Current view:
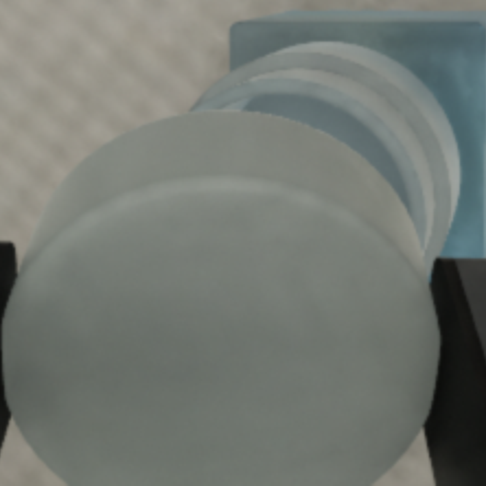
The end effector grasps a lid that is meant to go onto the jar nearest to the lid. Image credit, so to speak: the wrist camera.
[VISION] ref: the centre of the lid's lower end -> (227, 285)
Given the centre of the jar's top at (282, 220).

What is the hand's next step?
Swing the lid's back end 13 degrees to the left and 17 degrees toward the top of the picture, pivoting on its leading end. Shift the lid 1 mm to the left. Then guide it straight on.
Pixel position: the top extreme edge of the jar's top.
(281, 76)
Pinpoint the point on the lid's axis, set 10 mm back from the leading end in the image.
(224, 331)
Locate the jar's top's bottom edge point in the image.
(283, 358)
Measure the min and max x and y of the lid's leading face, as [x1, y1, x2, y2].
[29, 107, 422, 437]
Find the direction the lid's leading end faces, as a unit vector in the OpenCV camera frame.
[-0.06, -0.44, 0.90]
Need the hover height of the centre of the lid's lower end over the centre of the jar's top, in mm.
34
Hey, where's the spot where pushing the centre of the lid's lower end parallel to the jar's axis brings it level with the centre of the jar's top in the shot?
(286, 222)
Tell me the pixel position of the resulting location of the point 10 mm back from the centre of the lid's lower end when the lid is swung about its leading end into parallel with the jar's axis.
(204, 309)
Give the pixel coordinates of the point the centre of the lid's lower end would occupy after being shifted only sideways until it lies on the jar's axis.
(222, 282)
